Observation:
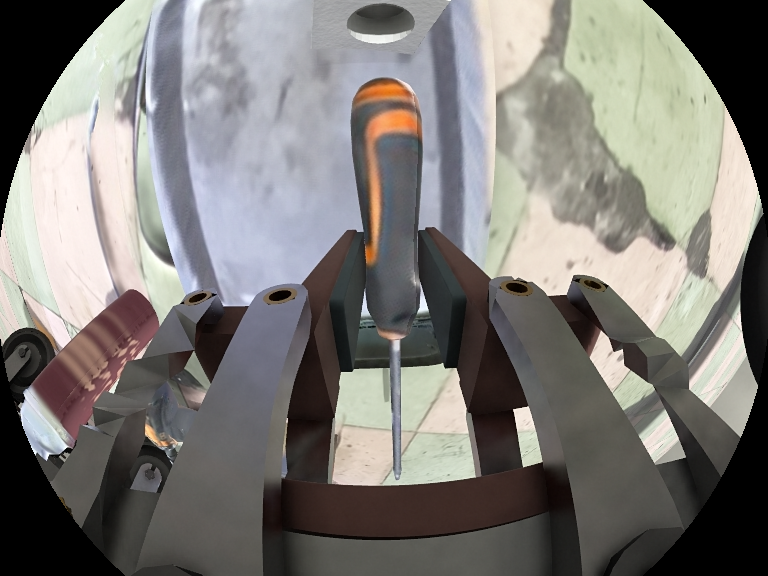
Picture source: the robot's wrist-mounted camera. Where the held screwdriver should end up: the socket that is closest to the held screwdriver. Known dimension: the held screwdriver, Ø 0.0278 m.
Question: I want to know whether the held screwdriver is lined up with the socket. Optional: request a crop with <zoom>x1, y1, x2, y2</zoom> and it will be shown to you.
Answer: <zoom>200, 0, 650, 450</zoom>
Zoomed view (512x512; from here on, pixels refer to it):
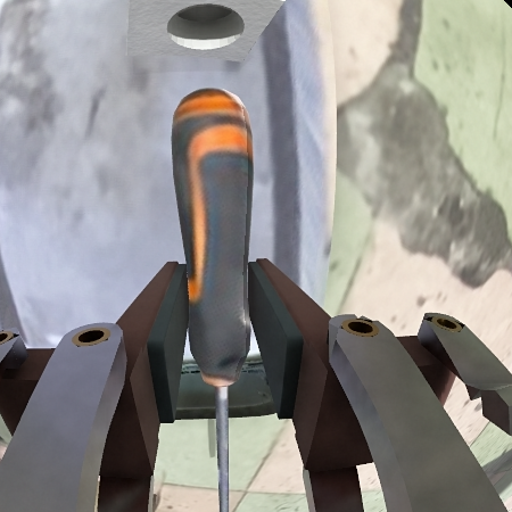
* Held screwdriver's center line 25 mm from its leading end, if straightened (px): [213, 153]
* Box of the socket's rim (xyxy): [166, 3, 244, 49]

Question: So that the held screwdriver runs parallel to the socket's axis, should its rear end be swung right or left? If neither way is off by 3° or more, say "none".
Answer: none

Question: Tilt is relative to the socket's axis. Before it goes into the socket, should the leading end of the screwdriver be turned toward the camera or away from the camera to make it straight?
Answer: away

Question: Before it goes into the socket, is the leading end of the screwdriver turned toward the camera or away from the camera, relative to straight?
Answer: toward
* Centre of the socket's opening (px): [205, 28]
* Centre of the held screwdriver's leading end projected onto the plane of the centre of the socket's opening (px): [205, 29]
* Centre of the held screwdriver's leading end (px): [209, 93]
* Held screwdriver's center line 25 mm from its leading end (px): [212, 155]

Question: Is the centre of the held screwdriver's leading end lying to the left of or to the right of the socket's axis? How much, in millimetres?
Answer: 0.3 mm left
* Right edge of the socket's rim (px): [244, 27]
